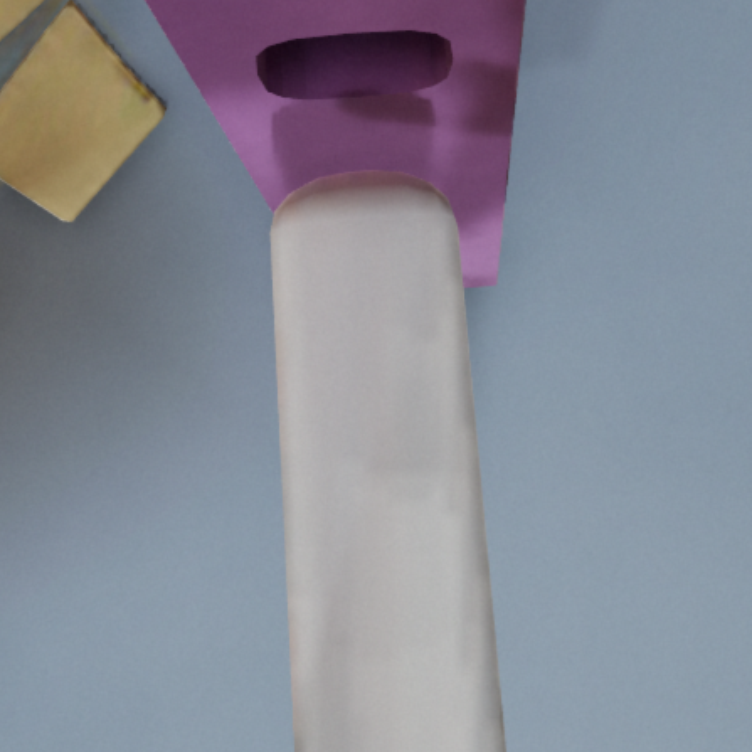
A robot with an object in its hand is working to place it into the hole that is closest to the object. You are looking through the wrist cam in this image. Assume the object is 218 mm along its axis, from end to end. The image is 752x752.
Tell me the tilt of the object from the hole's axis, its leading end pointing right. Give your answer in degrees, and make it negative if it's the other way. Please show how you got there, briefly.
Leading end at (360, 175)
50 mm back along its center line: (393, 668)
If it were straight, that would be at (390, 673)
The difference has a component of 3.3 px right
At about 10.52 px/mm, that's 3.3 / 10.52 = 0.3 mm
Its back end leans asin(0.3 / 50) = 0° that way
Final answer: 0
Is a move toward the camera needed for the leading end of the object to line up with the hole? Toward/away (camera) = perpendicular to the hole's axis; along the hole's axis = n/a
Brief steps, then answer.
Leading end at (360, 175), hole at (354, 67)
Gap along the axis ≈ 10.9 mm
Pushed straight in, it lands at (354, 83)
Its miss has a component of 16.3 px away from the camera
Scale that way ≈ 4.22 px/mm
Offset = 16.3 / 4.22 = 3.9 mm
Final answer: Yes
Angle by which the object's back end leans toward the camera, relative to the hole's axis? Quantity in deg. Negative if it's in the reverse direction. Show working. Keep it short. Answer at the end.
If it were straight, the object would be seen about 69° from end-on
It's seen about 72° from end-on
Its back end leans 72 - 69 = 3° away from the camera, so its leading end points toward the camera
Final answer: -3
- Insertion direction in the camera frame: [-0.06, -0.96, 0.28]
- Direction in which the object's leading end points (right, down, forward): [-0.06, -0.97, 0.23]
